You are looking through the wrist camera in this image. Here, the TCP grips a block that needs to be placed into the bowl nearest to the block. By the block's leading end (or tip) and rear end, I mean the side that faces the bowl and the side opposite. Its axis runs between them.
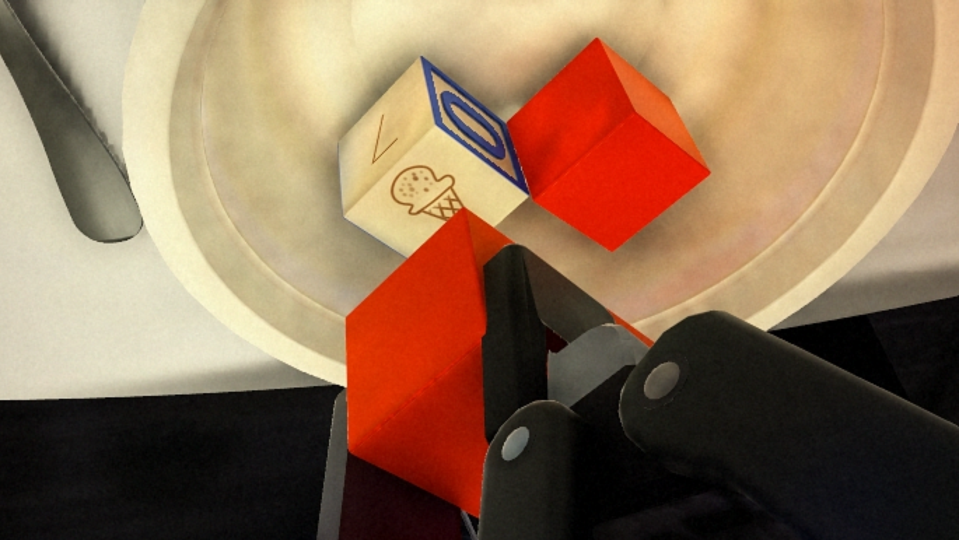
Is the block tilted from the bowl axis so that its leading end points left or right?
left
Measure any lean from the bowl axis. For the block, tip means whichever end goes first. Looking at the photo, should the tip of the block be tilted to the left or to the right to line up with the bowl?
To the right.
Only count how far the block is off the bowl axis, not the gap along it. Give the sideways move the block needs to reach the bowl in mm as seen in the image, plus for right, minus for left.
+9.9 mm
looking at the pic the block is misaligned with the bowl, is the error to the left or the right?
to the left
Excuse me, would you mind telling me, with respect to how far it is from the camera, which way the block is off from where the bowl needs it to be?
Too far from the camera
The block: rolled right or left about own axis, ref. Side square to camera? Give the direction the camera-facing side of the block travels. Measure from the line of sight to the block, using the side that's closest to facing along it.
left
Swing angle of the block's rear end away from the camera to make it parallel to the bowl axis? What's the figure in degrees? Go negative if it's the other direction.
8
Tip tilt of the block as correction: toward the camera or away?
As correction, the tip should be tilted 8° toward the camera.
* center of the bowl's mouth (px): [548, 175]
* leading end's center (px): [528, 345]
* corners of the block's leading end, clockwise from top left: [343, 317], [462, 203], [698, 372], [580, 456]
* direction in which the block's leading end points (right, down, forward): [-0.07, -0.65, 0.76]
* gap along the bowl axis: 34.2 mm
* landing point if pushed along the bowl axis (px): [503, 209]
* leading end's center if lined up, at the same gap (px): [582, 311]
